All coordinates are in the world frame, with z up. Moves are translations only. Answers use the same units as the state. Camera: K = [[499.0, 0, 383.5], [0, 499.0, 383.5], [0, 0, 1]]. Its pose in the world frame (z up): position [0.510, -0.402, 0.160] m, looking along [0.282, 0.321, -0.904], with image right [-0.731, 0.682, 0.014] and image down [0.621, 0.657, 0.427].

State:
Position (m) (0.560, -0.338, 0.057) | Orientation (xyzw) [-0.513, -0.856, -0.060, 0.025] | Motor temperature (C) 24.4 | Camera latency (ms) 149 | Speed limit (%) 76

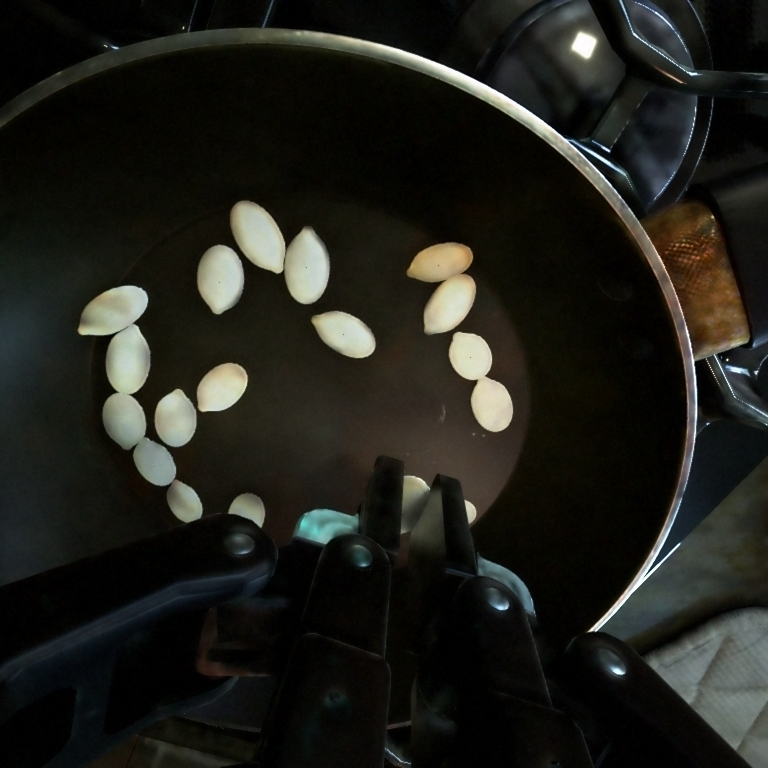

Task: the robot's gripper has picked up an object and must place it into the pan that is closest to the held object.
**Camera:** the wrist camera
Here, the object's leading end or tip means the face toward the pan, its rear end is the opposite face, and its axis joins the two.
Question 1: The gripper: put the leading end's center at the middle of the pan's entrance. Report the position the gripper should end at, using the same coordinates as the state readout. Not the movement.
(0.579, -0.357, 0.054)
